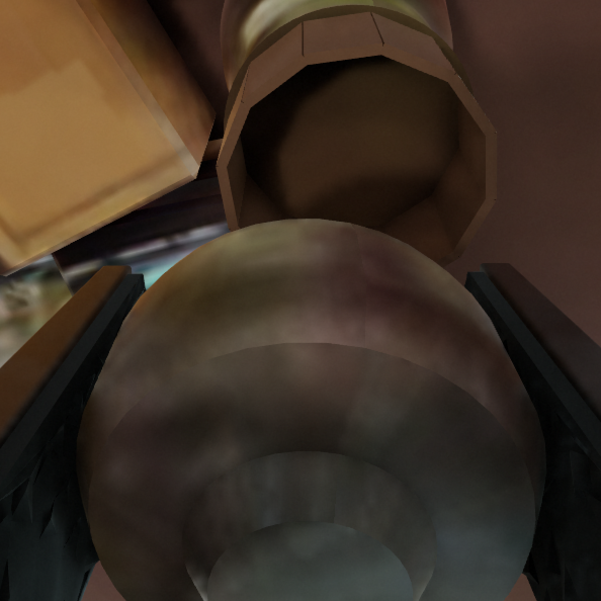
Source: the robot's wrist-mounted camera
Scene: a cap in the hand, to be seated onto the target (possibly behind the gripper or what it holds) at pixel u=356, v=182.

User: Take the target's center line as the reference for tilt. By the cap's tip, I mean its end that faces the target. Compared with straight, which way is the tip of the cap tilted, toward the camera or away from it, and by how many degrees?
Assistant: Away from the camera, 6°
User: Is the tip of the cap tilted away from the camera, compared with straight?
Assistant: Yes
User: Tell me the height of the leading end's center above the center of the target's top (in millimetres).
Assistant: 23.2 mm
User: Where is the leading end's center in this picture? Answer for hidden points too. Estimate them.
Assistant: (304, 386)
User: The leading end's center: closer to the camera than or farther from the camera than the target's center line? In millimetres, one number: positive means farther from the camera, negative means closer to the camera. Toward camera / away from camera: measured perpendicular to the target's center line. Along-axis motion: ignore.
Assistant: 13.2
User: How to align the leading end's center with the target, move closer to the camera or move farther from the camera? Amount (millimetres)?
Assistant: closer, 13.2 mm
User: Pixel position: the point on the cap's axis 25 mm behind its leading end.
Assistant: (309, 585)
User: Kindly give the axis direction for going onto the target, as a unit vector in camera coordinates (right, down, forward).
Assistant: [0.06, -0.47, 0.88]
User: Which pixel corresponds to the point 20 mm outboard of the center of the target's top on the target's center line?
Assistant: (369, 265)
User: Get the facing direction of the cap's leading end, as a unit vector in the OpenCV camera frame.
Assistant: [0.05, -0.38, 0.92]
